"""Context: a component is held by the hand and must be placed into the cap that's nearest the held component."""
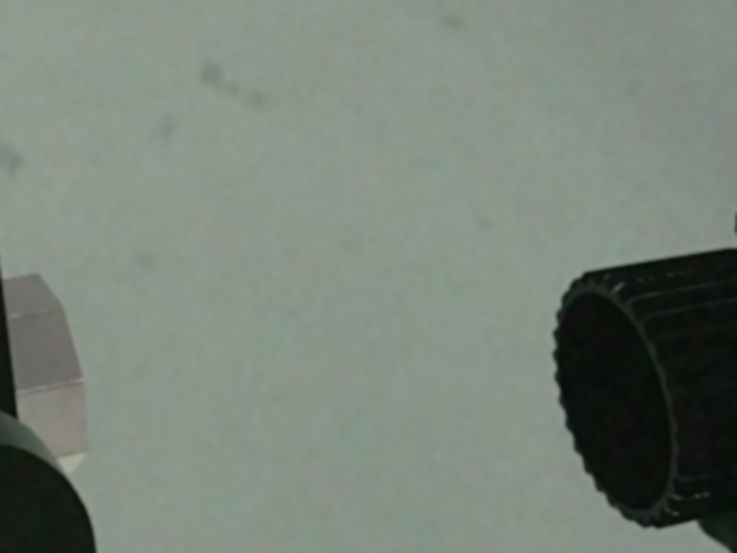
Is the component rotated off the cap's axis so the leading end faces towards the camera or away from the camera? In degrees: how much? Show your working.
If it were straight, the component would be seen about 75° from end-on
It's seen about 75° from end-on
Its tail end leans 75 - 75 = 0°
So: 0°
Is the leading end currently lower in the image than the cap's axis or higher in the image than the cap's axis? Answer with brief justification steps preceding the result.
Leading end at (55, 372), cap at (612, 400)
Gap along the axis ≈ 33.8 mm
Pushed straight in, it lands at (569, 271)
Its miss has a component of 135.1 px up in the image
Scale that way ≈ 16.58 px/mm
Offset = 135.1 / 16.58 = 8.1 mm
So: higher
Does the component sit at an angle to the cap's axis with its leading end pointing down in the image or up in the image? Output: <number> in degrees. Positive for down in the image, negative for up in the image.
0
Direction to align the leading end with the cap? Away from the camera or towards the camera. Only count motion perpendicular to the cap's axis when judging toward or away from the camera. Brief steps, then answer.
Leading end at (55, 372), cap at (612, 400)
Gap along the axis ≈ 33.8 mm
Pushed straight in, it lands at (569, 271)
Its miss has a component of 9.6 px away from the camera
Scale that way ≈ 7.29 px/mm
Offset = 9.6 / 7.29 = 1.3 mm
So: towards
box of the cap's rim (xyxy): [558, 292, 672, 510]
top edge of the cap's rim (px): (584, 291)
